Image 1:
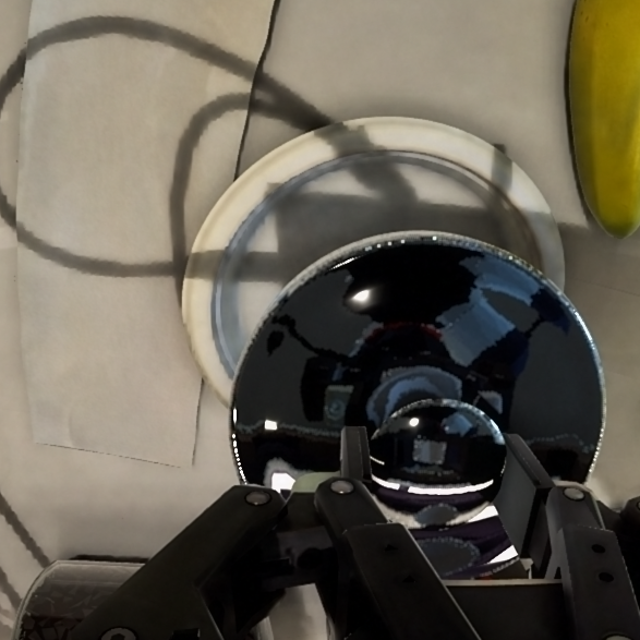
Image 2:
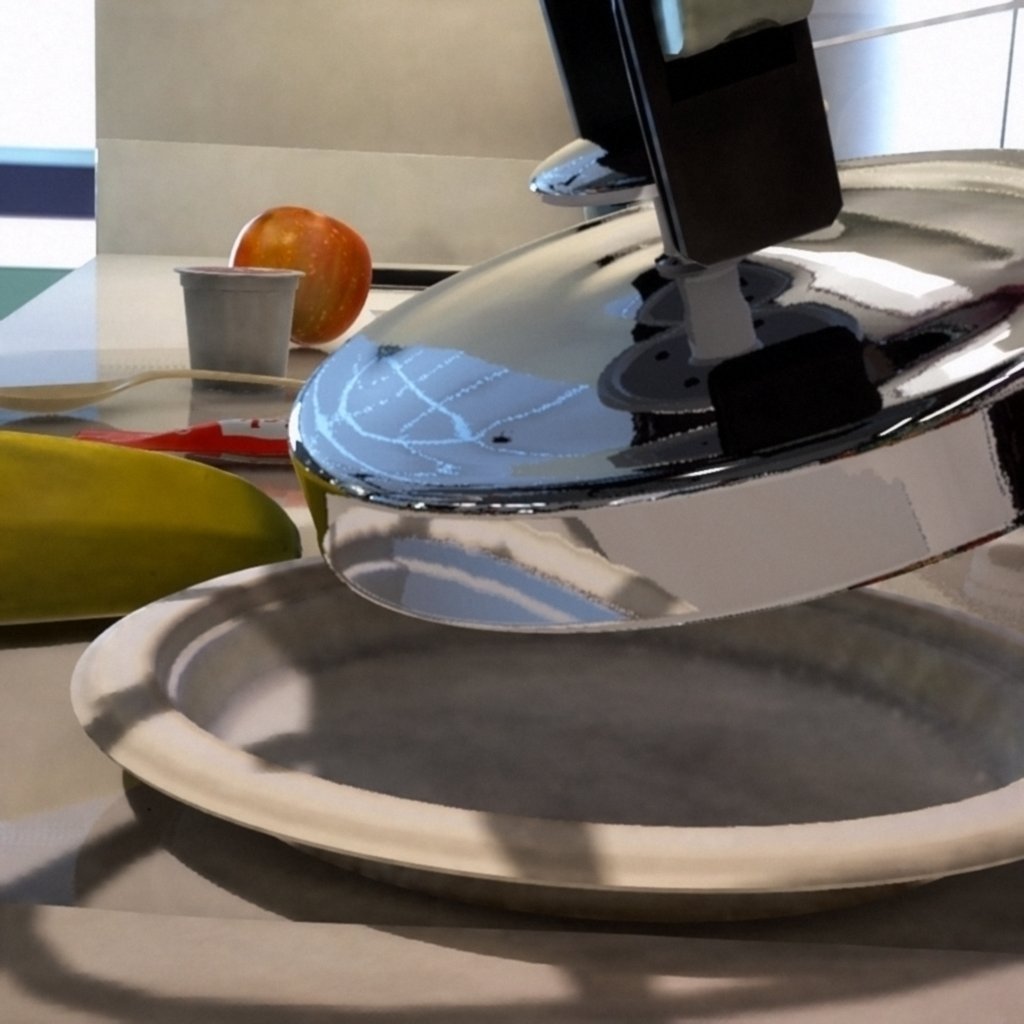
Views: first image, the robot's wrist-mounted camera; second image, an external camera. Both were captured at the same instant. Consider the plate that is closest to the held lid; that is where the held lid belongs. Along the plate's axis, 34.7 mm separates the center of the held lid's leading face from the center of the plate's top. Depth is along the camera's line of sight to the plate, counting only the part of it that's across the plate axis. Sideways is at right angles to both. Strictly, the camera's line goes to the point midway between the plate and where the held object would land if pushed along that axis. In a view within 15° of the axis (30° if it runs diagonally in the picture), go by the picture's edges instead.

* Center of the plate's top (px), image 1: [386, 317]
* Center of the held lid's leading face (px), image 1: [418, 416]
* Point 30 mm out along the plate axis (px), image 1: [403, 362]
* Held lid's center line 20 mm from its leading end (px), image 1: [426, 439]
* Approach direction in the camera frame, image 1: [-0.12, -0.68, 0.73]
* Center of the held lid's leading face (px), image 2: [739, 413]
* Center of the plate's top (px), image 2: [604, 653]
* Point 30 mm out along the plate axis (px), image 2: [615, 451]
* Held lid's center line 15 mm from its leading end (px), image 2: [717, 320]
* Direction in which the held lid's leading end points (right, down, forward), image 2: [0.27, 0.88, 0.38]
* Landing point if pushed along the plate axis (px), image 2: [723, 637]
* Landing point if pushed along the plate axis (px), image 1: [398, 360]

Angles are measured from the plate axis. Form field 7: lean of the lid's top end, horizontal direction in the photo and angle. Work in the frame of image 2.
Left, 16.3°

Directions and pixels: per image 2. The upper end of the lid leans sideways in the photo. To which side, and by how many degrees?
Left, 16.3°

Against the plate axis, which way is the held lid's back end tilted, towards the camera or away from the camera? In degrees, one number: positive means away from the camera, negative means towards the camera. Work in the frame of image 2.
-14.1

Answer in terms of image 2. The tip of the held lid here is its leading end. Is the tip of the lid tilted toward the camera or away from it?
away

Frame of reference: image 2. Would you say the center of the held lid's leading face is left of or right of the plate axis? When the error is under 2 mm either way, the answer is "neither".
Right

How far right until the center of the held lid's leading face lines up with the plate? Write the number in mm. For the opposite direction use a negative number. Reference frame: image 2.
-17.6

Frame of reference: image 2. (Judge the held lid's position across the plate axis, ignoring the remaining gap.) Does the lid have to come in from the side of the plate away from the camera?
Yes

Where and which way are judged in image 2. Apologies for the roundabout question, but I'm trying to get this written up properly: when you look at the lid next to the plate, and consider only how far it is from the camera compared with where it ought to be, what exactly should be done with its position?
Move it closer to the camera
